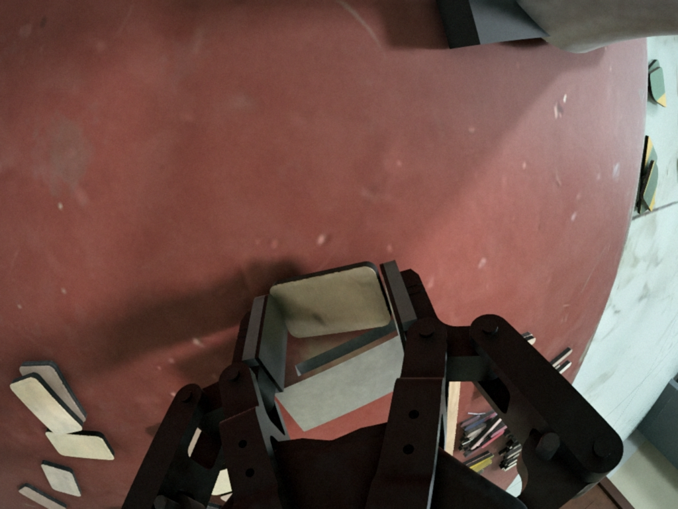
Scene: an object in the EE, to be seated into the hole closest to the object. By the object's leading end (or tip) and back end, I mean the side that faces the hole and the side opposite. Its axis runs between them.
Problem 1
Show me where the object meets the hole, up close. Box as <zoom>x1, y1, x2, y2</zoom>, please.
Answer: <zoom>270, 220, 490, 440</zoom>
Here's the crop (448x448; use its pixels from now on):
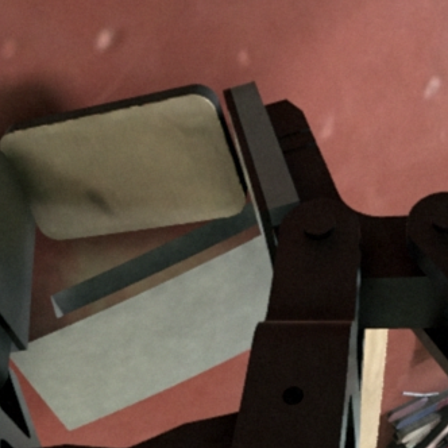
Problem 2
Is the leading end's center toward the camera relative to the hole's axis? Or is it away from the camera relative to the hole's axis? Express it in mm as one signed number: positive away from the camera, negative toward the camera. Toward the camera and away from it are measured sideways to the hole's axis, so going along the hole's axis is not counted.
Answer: 7.2
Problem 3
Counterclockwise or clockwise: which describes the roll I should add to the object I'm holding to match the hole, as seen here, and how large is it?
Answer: Counterclockwise, 29°.
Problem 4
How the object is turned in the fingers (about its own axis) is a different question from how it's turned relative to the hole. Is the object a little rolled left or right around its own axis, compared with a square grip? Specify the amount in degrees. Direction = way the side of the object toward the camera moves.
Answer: left, 15°
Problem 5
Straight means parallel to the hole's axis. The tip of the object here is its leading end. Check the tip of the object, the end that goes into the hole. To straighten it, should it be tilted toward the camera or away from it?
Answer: Away from it
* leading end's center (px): (144, 222)
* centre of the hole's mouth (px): (160, 258)
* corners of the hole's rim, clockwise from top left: (50, 295), (257, 198), (272, 216), (57, 318)
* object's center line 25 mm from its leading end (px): (102, 125)
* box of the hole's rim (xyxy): [50, 198, 272, 318]
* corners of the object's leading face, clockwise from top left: (56, 228), (247, 200), (245, 214), (49, 241)
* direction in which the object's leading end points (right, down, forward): [0.34, 0.88, 0.35]
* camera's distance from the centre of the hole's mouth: 14.7 cm
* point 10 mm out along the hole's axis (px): (146, 226)
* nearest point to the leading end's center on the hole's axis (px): (154, 243)
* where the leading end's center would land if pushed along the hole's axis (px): (150, 237)
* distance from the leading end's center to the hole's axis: 7.2 mm
